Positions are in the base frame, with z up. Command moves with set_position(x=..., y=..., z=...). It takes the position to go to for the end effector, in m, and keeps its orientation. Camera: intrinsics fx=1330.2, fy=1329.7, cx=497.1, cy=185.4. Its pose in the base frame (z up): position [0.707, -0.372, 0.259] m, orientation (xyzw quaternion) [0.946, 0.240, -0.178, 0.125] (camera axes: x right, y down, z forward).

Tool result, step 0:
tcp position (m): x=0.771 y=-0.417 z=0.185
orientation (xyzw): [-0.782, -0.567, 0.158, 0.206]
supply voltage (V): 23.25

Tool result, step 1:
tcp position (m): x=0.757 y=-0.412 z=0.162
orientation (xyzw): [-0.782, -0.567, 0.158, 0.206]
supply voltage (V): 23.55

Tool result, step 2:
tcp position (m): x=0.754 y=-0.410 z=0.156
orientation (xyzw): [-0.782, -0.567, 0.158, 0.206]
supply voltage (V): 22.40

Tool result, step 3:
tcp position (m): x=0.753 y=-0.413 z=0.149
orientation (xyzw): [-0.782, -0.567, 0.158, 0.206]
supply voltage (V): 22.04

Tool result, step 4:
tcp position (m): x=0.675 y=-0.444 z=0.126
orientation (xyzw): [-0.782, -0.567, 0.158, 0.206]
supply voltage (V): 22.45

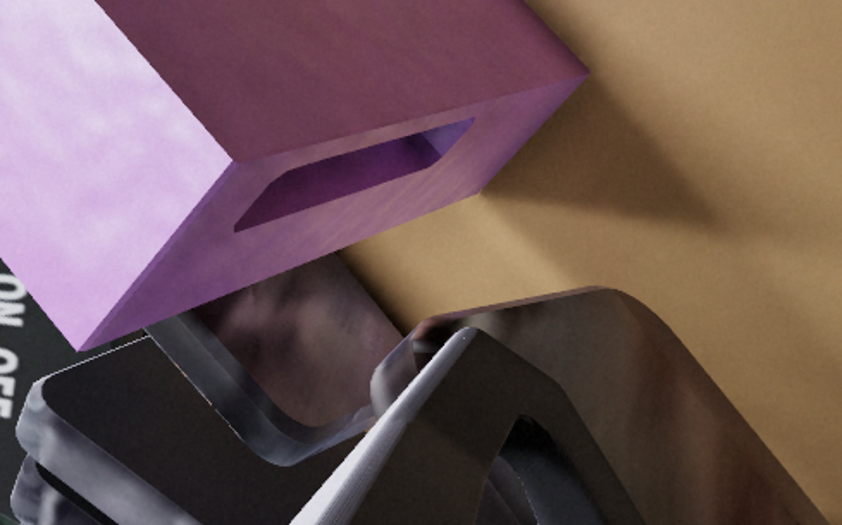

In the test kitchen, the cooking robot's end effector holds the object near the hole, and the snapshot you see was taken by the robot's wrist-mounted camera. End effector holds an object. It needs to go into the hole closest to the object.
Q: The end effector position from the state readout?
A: x=0.675 y=-0.444 z=0.126
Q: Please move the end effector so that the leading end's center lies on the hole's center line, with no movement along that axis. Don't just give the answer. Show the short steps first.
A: Now at x=0.675 y=-0.444 z=0.126
Move by x=-0.004 y=-0.011 z=-0.024
x: 0.675 - 0.004 = 0.671
y: -0.444 - 0.011 = -0.455
z: 0.126 - 0.024 = 0.102
Final answer: set_position(x=0.671, y=-0.455, z=0.102)
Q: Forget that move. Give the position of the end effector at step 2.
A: x=0.754 y=-0.410 z=0.156
